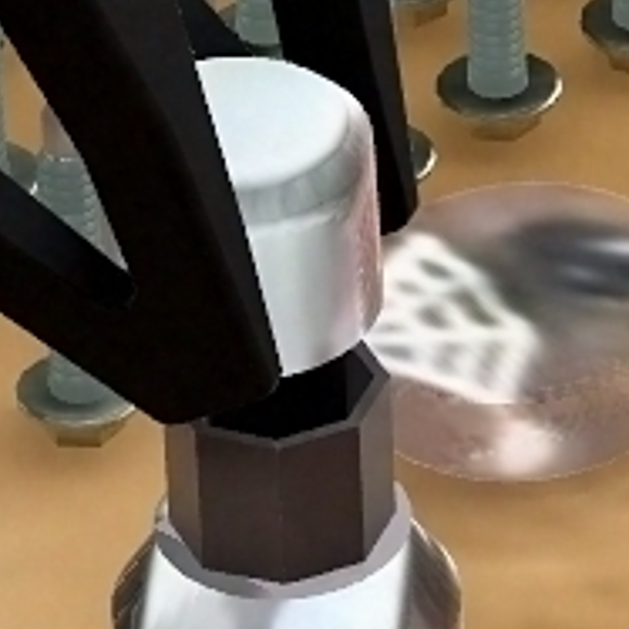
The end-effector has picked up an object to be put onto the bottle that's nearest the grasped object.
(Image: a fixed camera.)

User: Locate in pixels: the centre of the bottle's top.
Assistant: (275, 380)
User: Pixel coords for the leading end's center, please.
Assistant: (242, 299)
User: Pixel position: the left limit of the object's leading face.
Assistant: (99, 306)
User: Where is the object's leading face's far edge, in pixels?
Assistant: (238, 216)
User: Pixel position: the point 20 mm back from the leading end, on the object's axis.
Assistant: (233, 127)
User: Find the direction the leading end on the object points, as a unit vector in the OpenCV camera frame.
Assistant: [0.02, 0.81, 0.59]
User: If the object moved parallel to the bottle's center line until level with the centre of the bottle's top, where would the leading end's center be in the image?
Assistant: (246, 383)
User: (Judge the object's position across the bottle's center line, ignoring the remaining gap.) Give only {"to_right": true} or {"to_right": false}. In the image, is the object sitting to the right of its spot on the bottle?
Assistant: {"to_right": false}
